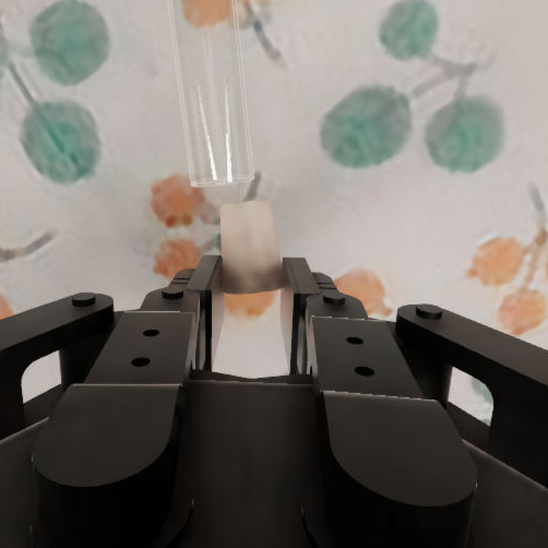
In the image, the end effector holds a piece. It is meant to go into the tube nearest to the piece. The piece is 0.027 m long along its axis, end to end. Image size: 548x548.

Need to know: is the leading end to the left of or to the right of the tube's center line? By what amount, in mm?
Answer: 6 mm right

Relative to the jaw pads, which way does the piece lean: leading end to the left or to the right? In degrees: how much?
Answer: 7.2° left

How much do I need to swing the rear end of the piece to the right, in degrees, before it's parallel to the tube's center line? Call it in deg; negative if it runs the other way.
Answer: 0.7

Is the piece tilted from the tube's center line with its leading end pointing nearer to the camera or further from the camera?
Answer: further

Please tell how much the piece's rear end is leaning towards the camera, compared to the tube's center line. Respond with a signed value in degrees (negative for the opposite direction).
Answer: 11.8

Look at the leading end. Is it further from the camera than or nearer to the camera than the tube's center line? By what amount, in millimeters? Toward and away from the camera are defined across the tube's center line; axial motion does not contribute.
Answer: Can't tell exactly from this view: somewhere between 4 mm nearer and 15 mm further. A closer look or another angle would help.
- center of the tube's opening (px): (222, 182)
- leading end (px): (245, 203)
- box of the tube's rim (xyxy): [195, 178, 250, 186]
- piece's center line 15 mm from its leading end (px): (250, 251)
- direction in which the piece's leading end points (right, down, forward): [-0.10, -1.00, -0.01]
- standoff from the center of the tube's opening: 7 mm
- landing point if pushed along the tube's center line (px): (242, 180)
